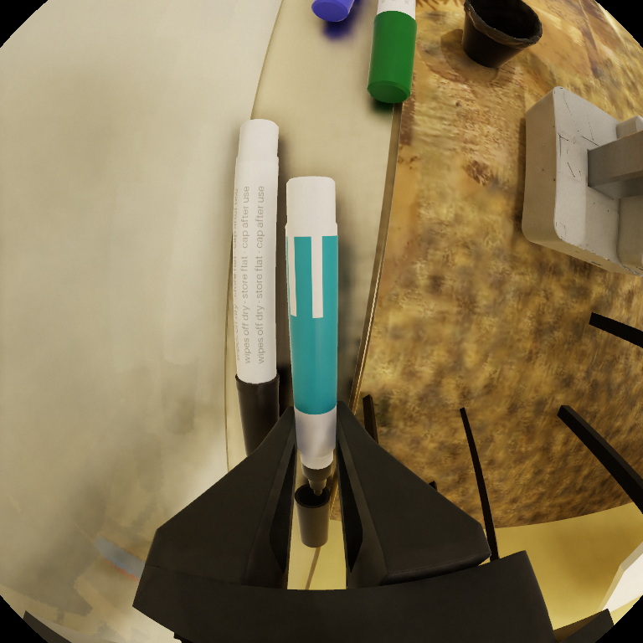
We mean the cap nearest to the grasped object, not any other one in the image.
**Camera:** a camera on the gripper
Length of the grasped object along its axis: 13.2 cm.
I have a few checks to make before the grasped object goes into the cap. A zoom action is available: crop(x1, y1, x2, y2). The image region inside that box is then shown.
crop(280, 440, 380, 540)
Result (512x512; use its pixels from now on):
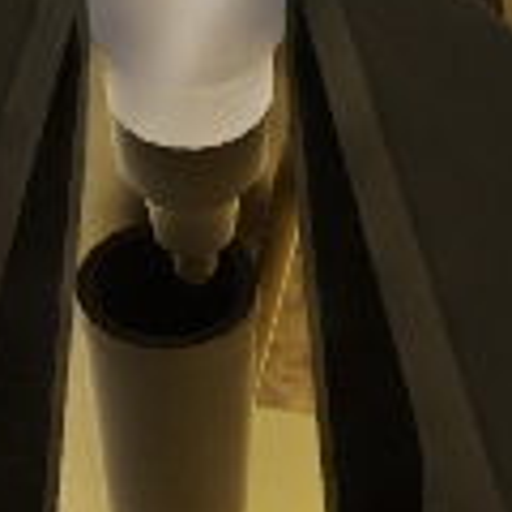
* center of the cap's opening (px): [166, 282]
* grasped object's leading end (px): [195, 278]
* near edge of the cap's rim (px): [168, 336]
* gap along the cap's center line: 2.8 mm
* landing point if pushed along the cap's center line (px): [196, 297]
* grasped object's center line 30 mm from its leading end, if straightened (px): [189, 39]
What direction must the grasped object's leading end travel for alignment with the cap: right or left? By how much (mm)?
left, 2.7 mm
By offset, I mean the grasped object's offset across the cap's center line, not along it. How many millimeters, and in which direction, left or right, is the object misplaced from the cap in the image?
2.7 mm, right
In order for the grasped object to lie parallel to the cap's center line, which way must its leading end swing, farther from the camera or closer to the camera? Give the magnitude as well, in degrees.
closer, 6°
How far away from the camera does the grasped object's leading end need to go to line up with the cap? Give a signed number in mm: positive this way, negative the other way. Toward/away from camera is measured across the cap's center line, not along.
2.1
